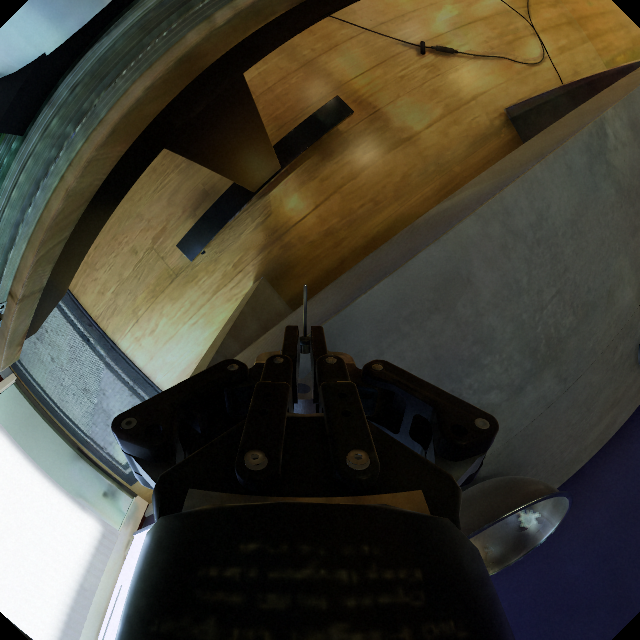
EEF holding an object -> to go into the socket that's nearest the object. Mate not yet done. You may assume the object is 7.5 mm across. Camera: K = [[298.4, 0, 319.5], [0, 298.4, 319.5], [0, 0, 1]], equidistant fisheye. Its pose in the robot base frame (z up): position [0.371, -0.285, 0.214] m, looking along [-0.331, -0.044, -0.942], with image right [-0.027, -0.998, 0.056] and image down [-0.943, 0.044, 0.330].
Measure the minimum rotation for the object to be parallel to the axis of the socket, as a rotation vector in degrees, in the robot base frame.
[0, 1, -7]

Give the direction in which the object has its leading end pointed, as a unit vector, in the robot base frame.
[-1.00, 0.05, -0.02]

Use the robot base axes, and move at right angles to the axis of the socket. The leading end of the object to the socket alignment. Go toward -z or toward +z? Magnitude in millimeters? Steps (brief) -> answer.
Move to the right ≈ 0.8 mm, along [-0.17, -0.98, 0.07]
Move further from the camera ≈ -3.1 mm, along [-0.01, -0.07, -1.00]
z: 0.8 × 0.07 + -3.1 × -1.0 = 3.2 mm
Answer: 3.2 mm +z

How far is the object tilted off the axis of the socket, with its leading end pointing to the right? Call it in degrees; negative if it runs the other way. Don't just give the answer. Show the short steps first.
Leading end at (304, 351)
30 mm back along its center line: (305, 299)
If it were straight, that would be at (311, 300)
The difference has a component of 6.5 px to the left
At about 1.9 px/mm, that's 6.5 / 1.9 = 3.4 mm
Its rear end leans asin(3.4 / 30) = 7° that way, so its leading end points to the right
Answer: 7
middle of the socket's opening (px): (301, 388)
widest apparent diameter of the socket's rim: 19 px
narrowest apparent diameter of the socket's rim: 10 px
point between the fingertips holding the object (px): (305, 341)
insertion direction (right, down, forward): [-0.14, 0.94, 0.32]
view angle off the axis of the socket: 58°
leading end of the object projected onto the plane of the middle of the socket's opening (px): (300, 385)
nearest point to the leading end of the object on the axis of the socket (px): (305, 354)
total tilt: 7°
